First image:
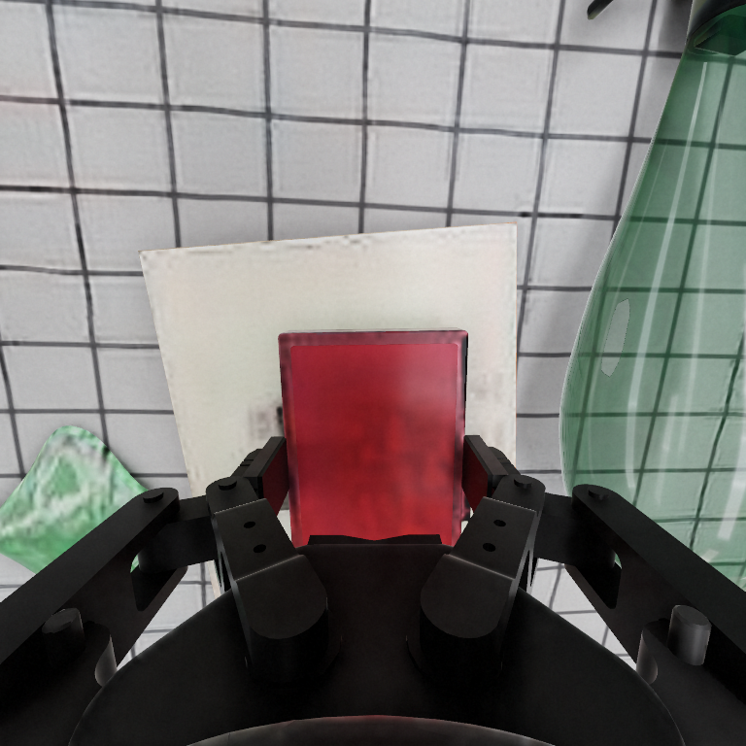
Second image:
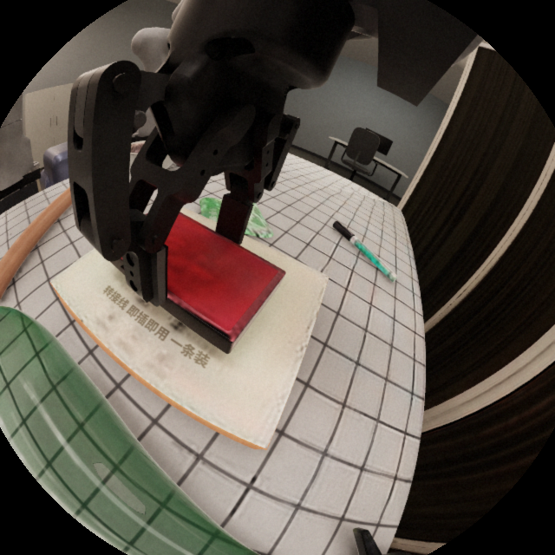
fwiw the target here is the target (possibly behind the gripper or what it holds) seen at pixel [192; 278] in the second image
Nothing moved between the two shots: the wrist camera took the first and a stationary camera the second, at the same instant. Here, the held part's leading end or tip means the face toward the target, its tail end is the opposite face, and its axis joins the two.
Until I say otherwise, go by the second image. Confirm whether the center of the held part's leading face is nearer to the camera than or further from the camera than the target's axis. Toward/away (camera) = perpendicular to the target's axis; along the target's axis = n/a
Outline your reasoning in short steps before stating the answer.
The second image: leading end at (185, 267), target at (192, 278)
The first image: leading end at (375, 464), target at (354, 449)
Let g be the gap along the axis, d the offset away from the second image's camera, and s the offset to the right in the second image
s ≈ -5.2 mm
In the second image it looks 7.6 mm out along the axis: 0.68 g + 0.73 d + 0.02 s = 7.6
In the first image it looks 8.9 mm across the axis (right is positive): -0.76 d - 0.65 s = 8.9
Solving: g = 19.1 mm, d = -7.3 mm
=> Nearer
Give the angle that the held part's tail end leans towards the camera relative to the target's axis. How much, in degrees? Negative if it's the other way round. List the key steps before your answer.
Leading end at (185, 267)
10 mm back along its center line: (186, 256)
If it were straight, that would be at (185, 256)
The difference has a component of 0.4 px further from the camera
At about 0.99 px/mm, that's 0.4 / 0.99 = 0.4 mm
Its tail end leans asin(0.4 / 10) = 2° that way, so its leading end points nearer to the camera
=> -2
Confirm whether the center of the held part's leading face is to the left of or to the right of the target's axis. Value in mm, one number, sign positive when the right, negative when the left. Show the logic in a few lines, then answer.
Leading end at (185, 267), target at (192, 278)
Gap along the axis ≈ 18.9 mm
Pushed straight on, it lands at (185, 285)
Its miss has a component of 6.6 px to the left
Scale that way ≈ 1.27 px/mm
Offset = 6.6 / 1.27 = 5.2 mm
=> -5.2
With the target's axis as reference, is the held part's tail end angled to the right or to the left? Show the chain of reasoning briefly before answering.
Leading end at (185, 267)
10 mm back along its center line: (186, 256)
If it were straight, that would be at (185, 256)
The difference has a component of 0.9 px to the right
At about 1.46 px/mm, that's 0.9 / 1.46 = 0.6 mm
Its tail end leans asin(0.6 / 10) = 3° that way, so its leading end points to the left
=> Right
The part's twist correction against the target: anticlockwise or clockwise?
The twist correction is anticlockwise.
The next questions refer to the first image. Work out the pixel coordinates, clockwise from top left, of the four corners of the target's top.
(134, 249), (518, 219), (516, 595), (221, 635)
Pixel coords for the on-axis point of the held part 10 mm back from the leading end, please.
(375, 474)
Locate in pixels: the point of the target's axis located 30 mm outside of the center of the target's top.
(356, 479)
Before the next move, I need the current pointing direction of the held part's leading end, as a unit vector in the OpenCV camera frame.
[0.00, -0.20, 0.98]
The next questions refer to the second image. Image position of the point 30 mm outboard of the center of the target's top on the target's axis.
(193, 248)
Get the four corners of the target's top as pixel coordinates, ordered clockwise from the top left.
(49, 282), (171, 201), (329, 276), (268, 451)
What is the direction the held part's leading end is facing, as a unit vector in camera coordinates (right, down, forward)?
[-0.33, 0.72, 0.61]
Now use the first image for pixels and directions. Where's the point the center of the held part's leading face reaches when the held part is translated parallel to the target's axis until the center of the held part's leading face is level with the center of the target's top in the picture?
(372, 446)
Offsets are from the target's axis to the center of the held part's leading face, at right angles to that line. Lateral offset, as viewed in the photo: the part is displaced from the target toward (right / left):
Right
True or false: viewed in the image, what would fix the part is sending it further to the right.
False
